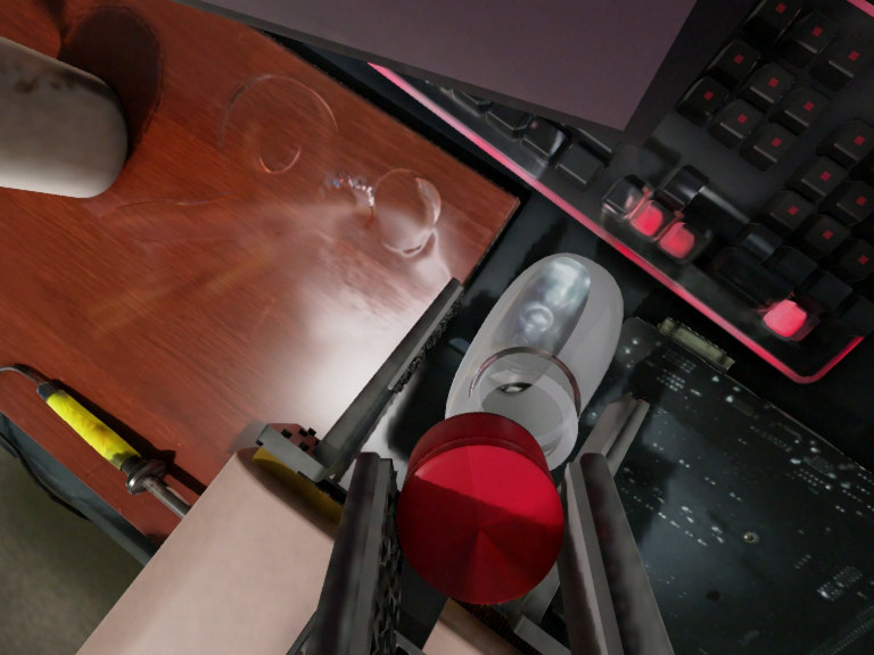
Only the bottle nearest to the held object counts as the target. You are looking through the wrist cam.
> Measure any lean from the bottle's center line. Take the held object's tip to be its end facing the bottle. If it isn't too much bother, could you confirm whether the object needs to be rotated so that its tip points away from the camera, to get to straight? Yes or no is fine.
No
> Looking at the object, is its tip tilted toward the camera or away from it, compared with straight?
away
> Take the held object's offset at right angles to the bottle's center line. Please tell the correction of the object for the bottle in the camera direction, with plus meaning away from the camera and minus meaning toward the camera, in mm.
-12 mm
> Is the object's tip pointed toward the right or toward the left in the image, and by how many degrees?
Toward the left, 9°
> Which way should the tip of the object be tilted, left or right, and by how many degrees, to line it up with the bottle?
Right, 9 degrees
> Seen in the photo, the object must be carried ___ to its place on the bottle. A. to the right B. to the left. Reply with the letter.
A
